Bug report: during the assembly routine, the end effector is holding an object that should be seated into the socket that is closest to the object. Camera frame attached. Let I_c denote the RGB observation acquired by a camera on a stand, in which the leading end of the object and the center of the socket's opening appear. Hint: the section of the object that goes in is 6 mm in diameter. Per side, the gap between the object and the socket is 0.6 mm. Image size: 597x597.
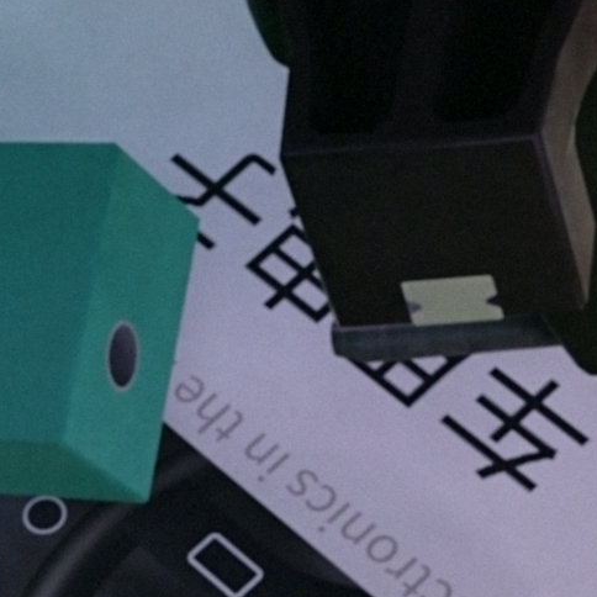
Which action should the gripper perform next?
Tilt the object's back end 7° toward the bottom of the picture and 8° nearer to the camera, pivoting on its leading end. Move the object 3 mm toward the bottom of the picture. Then guide it straight in.
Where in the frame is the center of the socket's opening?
(122, 356)
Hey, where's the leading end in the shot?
(335, 338)
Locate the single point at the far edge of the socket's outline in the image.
(136, 356)
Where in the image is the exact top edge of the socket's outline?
(124, 324)
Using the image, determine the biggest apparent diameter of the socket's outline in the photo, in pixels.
62 px
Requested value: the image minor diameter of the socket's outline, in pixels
28 px
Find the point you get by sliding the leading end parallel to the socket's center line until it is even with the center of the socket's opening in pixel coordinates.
(125, 330)
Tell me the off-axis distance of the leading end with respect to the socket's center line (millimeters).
3 mm
